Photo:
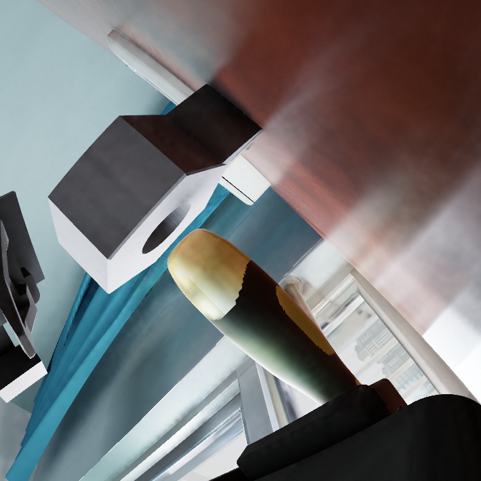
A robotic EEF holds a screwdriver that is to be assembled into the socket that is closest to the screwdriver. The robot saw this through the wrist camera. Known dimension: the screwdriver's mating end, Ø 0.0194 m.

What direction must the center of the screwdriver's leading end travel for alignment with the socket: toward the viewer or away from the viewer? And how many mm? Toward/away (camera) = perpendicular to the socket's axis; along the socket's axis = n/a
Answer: away, 3.7 mm

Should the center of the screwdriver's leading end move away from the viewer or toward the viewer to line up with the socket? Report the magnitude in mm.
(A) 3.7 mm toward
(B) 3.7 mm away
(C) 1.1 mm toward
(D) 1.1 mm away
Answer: B
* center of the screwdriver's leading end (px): [179, 242]
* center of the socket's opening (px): [166, 228]
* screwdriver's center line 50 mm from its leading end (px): [307, 361]
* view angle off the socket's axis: 77°
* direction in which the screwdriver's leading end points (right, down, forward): [-0.73, -0.68, -0.10]
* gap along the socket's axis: 6.3 mm
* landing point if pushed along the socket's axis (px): [163, 227]
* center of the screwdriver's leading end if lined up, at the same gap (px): [182, 242]
